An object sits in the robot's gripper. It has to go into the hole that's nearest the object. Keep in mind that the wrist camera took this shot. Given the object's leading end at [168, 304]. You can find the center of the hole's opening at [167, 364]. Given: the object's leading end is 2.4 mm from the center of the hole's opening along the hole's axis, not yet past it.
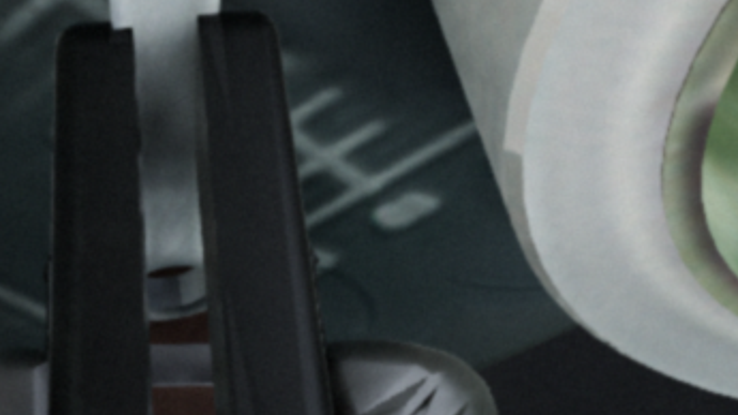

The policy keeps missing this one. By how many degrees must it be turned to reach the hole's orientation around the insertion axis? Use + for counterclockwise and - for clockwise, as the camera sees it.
-6°

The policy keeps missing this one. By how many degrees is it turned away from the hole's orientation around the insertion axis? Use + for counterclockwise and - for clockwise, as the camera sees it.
6°

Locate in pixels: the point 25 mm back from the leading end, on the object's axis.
[166, 196]

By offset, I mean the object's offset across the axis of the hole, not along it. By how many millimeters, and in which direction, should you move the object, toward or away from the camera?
7 mm toward the camera

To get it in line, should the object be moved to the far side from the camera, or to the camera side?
To the camera side, 7 mm.

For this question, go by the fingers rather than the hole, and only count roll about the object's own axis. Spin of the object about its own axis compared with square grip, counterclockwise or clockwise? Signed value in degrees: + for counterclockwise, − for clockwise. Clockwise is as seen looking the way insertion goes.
5

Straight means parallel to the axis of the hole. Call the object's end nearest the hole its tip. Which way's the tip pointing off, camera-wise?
Away from the camera.

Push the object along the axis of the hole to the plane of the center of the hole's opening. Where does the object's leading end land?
[168, 314]

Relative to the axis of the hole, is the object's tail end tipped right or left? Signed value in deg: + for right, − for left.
0

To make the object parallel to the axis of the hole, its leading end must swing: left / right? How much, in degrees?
0°

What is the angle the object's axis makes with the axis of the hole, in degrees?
6
